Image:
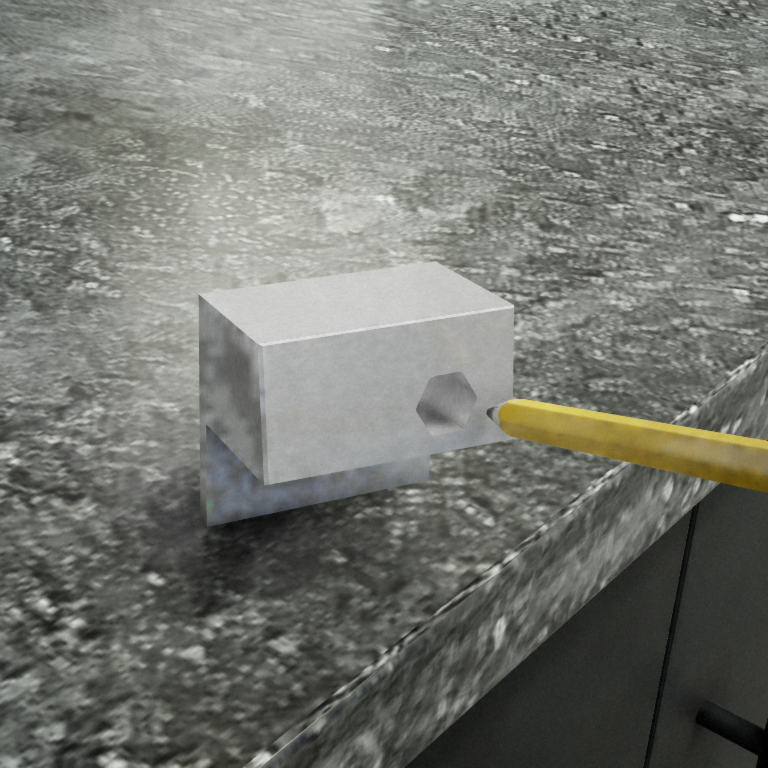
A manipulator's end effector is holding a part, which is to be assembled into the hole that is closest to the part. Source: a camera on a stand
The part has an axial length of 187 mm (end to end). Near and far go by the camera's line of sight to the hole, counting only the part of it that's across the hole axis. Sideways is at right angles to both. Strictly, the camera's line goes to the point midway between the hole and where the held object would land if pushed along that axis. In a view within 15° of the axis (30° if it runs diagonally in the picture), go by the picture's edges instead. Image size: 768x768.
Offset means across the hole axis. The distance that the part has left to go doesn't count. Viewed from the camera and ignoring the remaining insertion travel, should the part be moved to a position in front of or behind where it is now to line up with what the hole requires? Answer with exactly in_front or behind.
in_front
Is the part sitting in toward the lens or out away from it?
out
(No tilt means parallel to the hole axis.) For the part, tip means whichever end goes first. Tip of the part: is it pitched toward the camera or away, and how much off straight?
Away, 9°
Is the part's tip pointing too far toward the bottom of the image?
Yes
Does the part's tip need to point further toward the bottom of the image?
No
